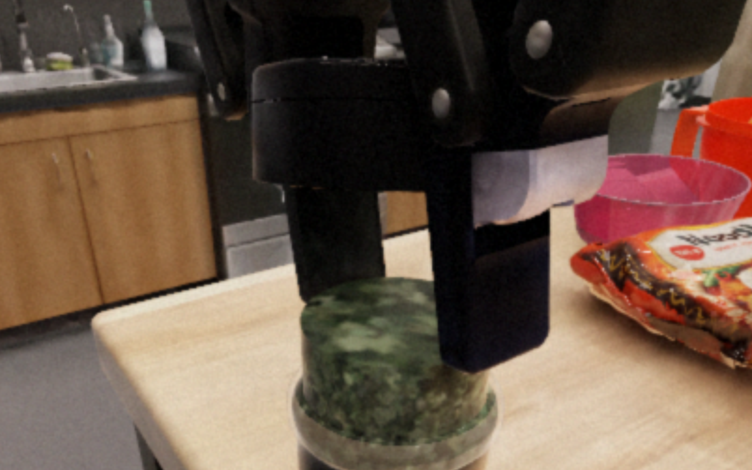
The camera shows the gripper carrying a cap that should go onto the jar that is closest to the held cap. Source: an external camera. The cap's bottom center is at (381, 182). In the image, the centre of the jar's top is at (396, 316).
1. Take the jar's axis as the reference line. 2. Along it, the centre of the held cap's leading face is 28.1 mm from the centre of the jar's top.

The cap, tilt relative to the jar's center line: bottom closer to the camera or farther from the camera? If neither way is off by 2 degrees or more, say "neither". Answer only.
closer
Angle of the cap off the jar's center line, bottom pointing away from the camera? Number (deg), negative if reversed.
-13
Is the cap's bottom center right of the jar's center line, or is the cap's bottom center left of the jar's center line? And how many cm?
left, 0.4 cm
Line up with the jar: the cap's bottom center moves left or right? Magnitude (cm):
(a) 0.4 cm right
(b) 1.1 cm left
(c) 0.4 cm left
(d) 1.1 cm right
a
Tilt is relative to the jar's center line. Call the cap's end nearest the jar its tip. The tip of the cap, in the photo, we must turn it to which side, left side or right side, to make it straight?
right
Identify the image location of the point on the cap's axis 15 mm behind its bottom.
(385, 99)
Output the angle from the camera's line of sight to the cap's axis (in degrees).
87 degrees
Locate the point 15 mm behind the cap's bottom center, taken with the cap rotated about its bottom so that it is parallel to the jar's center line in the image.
(382, 101)
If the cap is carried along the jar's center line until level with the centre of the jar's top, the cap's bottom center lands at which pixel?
(378, 311)
